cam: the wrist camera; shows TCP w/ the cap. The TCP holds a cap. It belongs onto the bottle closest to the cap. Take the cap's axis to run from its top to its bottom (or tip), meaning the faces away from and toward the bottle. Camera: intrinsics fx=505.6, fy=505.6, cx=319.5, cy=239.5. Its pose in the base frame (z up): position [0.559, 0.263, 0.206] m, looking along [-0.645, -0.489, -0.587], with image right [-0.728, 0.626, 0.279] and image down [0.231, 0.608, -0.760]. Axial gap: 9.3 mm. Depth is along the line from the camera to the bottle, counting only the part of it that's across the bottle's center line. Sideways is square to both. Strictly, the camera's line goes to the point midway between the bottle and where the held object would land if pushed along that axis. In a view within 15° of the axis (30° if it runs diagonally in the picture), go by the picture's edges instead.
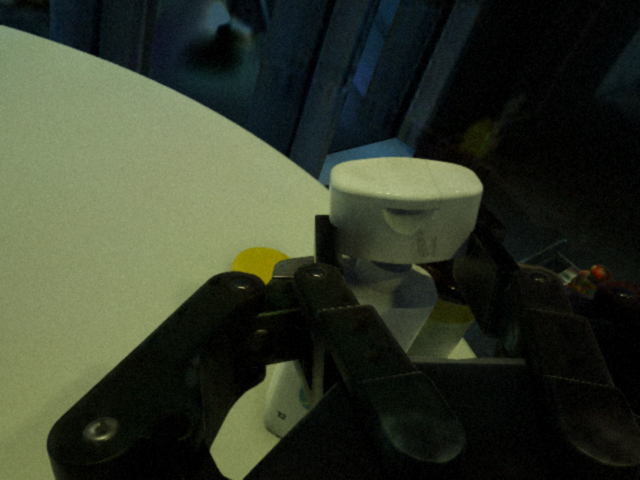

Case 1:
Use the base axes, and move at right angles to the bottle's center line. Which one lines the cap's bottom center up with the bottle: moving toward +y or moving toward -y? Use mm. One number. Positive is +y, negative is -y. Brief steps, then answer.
Move to the right ≈ -0.6 mm, along [-0.46, 0.89, 0.00]
Move further from the camera ≈ 3.1 mm, along [-0.89, -0.46, 0.00]
y: -0.6 × 0.89 + 3.1 × -0.46 = -2.0 mm
So: -2.0
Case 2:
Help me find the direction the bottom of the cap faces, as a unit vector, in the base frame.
[-0.12, 0.25, -0.96]
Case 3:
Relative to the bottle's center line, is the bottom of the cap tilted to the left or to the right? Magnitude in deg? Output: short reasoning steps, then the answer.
Bottom at (397, 239)
20 mm back along its center line: (404, 184)
If it were straight, that would be at (421, 189)
The difference has a component of 17.8 px to the left
At about 3.25 px/mm, that's 17.8 / 3.25 = 5.5 mm
Its top leans asin(5.5 / 20) = 16° that way, so its bottom points to the right
So: 16 degrees right
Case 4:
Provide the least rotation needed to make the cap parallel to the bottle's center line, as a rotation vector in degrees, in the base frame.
[-14, -7, 0]
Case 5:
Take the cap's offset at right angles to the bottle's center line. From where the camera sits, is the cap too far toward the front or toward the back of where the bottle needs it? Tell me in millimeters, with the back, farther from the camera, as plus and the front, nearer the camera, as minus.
-3.1 mm
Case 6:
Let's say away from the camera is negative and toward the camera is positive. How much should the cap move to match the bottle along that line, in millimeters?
-3.1 mm
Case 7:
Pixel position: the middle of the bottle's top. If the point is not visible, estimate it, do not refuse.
(388, 254)
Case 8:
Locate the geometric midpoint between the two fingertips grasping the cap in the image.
(394, 243)
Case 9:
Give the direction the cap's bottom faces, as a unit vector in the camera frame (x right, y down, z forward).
[-0.03, 0.85, 0.52]
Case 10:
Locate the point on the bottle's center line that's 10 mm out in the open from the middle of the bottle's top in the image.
(399, 232)
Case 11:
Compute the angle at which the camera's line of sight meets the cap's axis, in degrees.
59
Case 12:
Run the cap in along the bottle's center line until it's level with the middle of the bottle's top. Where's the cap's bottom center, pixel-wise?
(387, 259)
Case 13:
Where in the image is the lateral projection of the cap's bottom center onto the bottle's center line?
(398, 233)
